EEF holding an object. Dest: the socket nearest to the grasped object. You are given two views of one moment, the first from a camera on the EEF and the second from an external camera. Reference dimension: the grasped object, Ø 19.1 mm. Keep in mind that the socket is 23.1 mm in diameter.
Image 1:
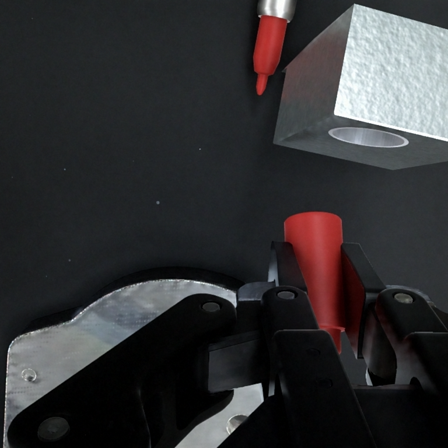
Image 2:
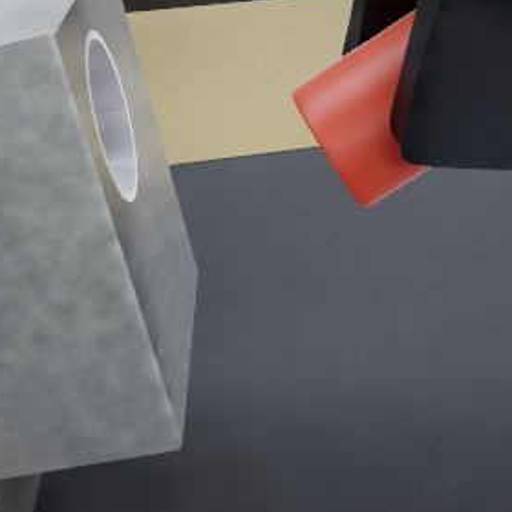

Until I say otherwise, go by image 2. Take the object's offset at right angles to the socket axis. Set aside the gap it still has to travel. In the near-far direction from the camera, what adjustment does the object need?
Move it farther from the camera.

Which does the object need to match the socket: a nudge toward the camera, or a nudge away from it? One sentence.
It needs a nudge away from the camera.

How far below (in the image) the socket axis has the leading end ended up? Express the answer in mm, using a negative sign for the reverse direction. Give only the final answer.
11

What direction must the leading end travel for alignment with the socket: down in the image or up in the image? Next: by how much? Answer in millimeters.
up, 11 mm

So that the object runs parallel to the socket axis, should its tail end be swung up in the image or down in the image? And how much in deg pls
down, 21°

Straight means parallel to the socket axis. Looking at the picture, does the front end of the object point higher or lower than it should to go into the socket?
lower

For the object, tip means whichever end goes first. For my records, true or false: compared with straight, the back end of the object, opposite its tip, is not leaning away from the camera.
True

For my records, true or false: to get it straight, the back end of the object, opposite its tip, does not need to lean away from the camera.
False
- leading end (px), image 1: (312, 221)
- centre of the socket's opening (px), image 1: (367, 137)
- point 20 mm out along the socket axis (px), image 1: (356, 197)
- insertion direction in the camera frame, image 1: [0.18, -0.98, 0.01]
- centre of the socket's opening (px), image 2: (112, 116)
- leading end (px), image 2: (327, 150)
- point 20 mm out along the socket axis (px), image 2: (244, 87)
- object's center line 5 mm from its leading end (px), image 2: (358, 130)
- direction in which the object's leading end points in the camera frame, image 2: [-0.82, 0.52, 0.23]
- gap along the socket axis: 30 mm
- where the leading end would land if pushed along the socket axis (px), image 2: (119, 194)
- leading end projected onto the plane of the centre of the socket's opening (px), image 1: (328, 134)

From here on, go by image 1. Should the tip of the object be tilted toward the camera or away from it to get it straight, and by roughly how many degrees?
Toward the camera, 17°

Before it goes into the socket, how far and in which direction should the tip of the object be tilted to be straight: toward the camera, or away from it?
17° toward the camera
